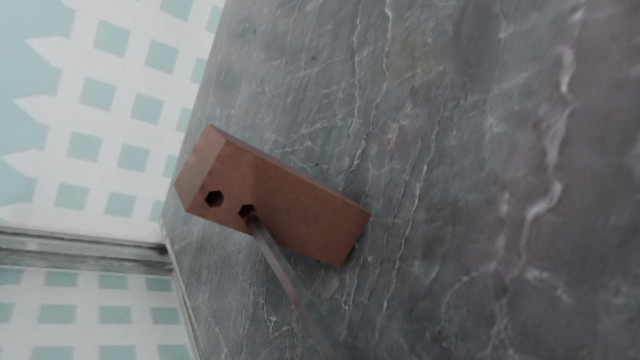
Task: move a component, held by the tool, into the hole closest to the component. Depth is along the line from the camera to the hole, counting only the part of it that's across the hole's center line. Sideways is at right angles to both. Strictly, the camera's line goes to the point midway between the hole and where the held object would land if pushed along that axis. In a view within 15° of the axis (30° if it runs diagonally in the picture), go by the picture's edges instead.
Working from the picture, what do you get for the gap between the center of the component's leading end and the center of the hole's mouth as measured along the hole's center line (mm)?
3
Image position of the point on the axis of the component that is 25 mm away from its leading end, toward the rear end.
(282, 269)
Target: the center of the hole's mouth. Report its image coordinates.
(247, 212)
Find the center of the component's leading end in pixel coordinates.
(252, 221)
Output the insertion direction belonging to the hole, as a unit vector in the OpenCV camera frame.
[-0.46, -0.33, 0.82]
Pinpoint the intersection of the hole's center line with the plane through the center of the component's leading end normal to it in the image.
(249, 215)
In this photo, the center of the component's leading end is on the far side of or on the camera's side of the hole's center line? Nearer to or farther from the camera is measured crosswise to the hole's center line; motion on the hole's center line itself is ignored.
far side
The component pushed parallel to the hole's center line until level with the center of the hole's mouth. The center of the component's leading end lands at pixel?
(250, 217)
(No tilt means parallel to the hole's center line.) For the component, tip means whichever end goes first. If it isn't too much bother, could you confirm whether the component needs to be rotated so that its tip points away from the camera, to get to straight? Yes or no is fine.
Yes
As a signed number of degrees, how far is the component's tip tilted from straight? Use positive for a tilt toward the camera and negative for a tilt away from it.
+7.3°
